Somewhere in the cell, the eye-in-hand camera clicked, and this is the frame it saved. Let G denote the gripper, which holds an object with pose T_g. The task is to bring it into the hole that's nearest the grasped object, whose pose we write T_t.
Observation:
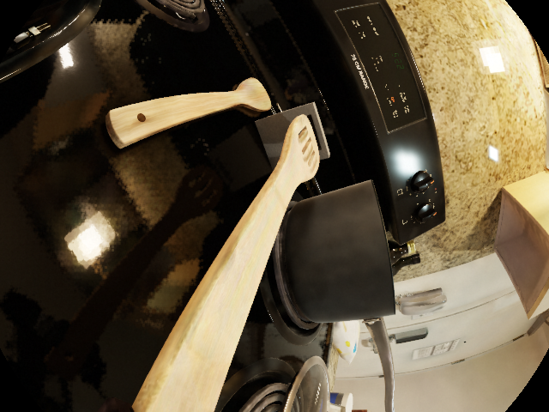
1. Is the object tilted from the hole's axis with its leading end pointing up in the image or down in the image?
up
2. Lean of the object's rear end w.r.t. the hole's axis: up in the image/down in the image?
down
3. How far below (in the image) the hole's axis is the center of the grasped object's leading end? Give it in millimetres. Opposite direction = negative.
-2
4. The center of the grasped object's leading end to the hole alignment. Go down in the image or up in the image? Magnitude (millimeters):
down, 2 mm
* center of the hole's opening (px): (312, 133)
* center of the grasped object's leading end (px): (311, 134)
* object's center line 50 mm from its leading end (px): (305, 147)
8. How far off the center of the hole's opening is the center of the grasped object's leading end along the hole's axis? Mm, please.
Hard to tell when looking along the axis: probably 0 to 24 mm. A look from the side would settle it.
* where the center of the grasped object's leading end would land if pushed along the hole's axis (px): (313, 131)
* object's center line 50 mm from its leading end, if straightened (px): (305, 143)
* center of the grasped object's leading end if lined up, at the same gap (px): (310, 136)
